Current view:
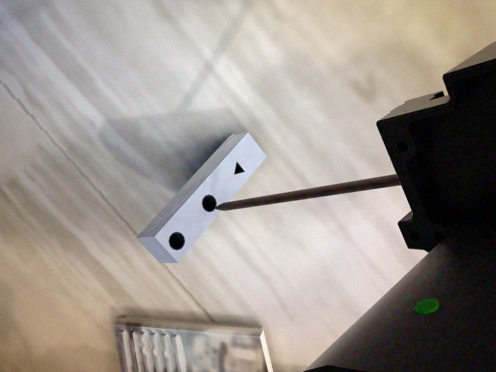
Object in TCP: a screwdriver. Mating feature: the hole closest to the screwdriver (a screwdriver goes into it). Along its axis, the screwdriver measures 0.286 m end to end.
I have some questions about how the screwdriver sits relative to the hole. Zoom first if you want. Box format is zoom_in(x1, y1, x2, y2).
zoom_in(170, 160, 270, 260)
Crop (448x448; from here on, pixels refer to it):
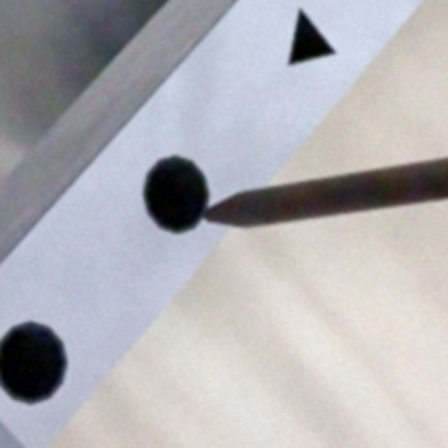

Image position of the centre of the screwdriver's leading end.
(205, 215)

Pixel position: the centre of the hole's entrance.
(176, 194)

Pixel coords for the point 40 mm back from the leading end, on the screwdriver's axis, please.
(401, 185)

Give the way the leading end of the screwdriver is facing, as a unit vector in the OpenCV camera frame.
[-0.63, 0.12, 0.77]

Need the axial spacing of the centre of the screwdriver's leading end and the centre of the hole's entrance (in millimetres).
6.5 mm

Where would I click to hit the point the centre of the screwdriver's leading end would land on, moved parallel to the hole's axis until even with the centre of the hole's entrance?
(179, 219)
